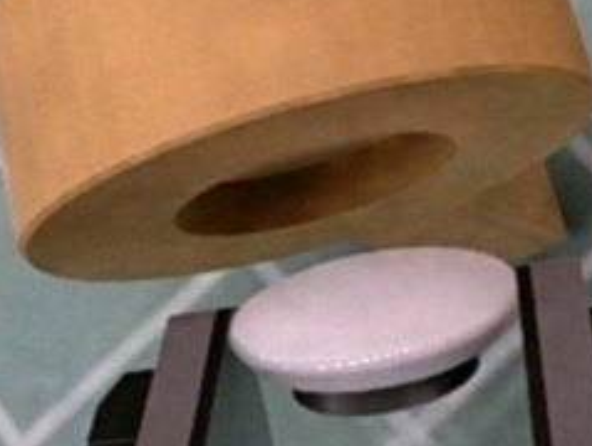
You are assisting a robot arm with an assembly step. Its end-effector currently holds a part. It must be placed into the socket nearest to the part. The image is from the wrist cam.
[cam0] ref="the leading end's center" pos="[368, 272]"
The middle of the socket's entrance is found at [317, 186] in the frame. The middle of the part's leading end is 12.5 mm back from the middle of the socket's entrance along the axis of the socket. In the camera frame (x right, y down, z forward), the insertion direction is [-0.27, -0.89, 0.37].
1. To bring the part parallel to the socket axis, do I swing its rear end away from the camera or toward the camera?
toward

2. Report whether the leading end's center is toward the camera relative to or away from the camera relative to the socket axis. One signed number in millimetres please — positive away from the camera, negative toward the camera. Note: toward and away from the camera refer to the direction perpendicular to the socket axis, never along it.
-10.8

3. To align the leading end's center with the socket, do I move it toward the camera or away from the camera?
away

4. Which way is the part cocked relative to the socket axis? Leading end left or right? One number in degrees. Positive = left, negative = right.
-5

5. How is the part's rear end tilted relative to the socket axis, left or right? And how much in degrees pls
left, 5 degrees
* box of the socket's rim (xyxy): [173, 132, 457, 236]
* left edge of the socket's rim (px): [175, 226]
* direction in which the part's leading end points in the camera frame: [-0.17, -0.98, -0.13]
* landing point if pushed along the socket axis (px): [336, 154]
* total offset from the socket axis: 11.2 mm
